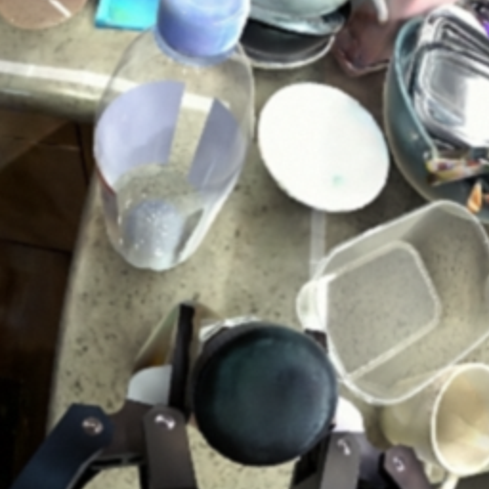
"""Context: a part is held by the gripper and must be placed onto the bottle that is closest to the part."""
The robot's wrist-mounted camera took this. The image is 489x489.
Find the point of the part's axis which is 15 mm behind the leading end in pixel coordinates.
(270, 402)

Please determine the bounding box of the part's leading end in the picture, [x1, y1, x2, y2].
[189, 319, 321, 449]

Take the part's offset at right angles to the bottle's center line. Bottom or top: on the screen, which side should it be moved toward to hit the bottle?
top

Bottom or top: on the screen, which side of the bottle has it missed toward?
bottom

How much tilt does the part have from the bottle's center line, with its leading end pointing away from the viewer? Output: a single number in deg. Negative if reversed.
1

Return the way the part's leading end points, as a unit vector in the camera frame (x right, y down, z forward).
[-0.24, 0.12, 0.96]

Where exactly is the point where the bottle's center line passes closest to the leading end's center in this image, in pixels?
(256, 369)

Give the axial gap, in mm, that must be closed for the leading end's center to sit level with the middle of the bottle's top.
Hard to tell from nearly end-on: probably 0 to 14 mm. A side view would help.

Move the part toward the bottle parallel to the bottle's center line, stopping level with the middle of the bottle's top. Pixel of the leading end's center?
(247, 385)

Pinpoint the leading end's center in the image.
(257, 387)

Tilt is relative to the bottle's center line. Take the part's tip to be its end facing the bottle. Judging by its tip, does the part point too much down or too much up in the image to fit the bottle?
up

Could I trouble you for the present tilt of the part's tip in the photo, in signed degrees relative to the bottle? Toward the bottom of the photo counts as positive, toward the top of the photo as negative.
-13°

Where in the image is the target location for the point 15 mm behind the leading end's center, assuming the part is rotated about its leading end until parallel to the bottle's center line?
(273, 390)

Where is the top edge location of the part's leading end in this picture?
(269, 320)

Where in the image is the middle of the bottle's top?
(246, 369)
